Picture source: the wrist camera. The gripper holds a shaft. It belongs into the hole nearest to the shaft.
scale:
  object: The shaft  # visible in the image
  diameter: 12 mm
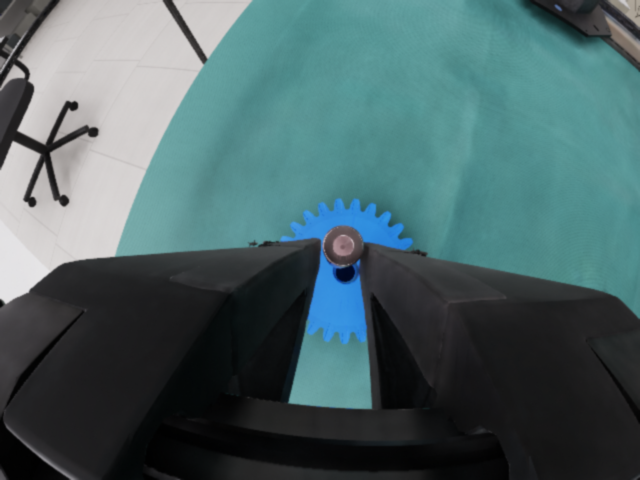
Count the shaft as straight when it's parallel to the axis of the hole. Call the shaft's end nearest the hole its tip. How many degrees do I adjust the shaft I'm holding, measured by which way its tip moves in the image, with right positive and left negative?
2°

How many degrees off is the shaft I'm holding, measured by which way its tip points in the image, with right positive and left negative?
-2°

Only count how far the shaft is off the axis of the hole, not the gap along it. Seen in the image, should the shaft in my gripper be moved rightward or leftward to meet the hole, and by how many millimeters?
Rightward, 4 mm

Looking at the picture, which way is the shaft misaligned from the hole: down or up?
Up
